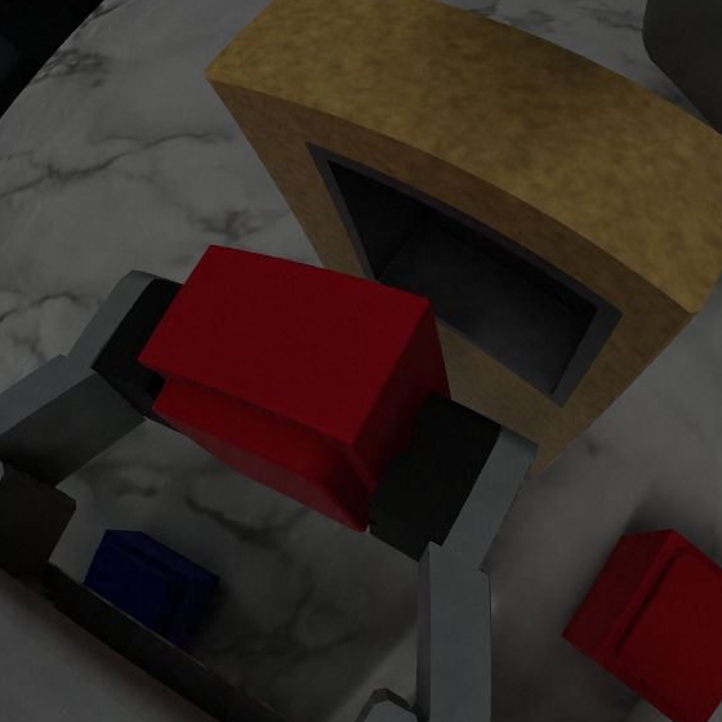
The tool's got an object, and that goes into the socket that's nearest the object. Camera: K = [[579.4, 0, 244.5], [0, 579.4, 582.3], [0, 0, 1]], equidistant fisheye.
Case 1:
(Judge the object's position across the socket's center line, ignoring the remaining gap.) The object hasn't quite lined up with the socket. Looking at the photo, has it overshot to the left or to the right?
It has overshot to the left.

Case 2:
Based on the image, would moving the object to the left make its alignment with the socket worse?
Yes

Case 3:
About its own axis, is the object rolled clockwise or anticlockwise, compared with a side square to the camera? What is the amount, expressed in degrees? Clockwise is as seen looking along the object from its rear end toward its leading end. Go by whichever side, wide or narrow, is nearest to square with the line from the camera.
Anticlockwise, 29°

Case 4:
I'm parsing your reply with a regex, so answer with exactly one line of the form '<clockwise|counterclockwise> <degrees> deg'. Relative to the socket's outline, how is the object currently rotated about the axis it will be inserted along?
counterclockwise 9 deg

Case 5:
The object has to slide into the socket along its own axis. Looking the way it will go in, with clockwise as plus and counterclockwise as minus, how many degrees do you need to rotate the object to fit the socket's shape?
+9°

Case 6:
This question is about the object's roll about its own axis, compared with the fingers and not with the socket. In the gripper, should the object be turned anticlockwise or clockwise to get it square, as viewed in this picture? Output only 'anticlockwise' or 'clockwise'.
clockwise

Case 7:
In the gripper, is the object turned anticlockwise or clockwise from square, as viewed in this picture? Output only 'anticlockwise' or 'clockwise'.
anticlockwise

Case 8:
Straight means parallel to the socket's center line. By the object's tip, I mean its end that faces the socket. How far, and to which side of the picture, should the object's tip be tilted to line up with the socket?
7° to the right

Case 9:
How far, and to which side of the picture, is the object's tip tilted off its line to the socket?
7° to the left

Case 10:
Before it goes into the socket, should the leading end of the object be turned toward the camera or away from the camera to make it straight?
toward

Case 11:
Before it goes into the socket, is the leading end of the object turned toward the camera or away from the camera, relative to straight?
away

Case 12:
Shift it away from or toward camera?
Toward
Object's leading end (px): (344, 330)
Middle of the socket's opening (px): (460, 287)
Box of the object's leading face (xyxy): [209, 242, 455, 416]
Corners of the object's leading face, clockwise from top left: (209, 242), (431, 297), (455, 416), (290, 352)
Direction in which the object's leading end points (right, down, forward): [0.48, -0.87, -0.07]
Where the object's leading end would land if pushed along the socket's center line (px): (395, 262)
